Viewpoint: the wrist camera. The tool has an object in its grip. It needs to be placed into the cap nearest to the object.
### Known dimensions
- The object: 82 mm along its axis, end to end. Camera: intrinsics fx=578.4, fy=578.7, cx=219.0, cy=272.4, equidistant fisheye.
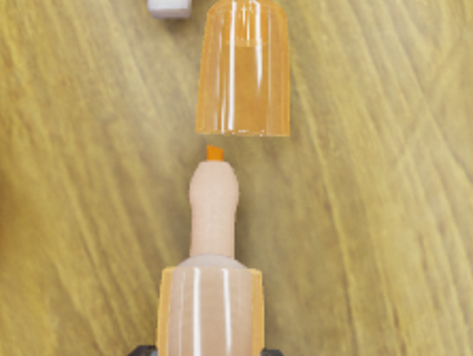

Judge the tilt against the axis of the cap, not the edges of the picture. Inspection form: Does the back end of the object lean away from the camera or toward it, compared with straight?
The back end leans 17° toward the camera.
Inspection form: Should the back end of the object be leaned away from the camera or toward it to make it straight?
The back end should be leaned 17° away from the camera.
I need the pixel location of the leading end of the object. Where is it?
(215, 145)
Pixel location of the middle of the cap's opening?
(242, 133)
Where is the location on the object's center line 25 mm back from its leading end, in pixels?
(212, 237)
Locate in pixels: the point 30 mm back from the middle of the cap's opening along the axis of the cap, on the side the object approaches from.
(237, 244)
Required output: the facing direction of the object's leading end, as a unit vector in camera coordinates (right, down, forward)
[0.02, -0.99, 0.11]
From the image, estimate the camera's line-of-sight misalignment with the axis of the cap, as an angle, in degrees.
87
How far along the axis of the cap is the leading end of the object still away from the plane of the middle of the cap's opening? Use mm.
3.4 mm
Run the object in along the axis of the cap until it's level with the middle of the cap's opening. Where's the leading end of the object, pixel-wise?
(215, 132)
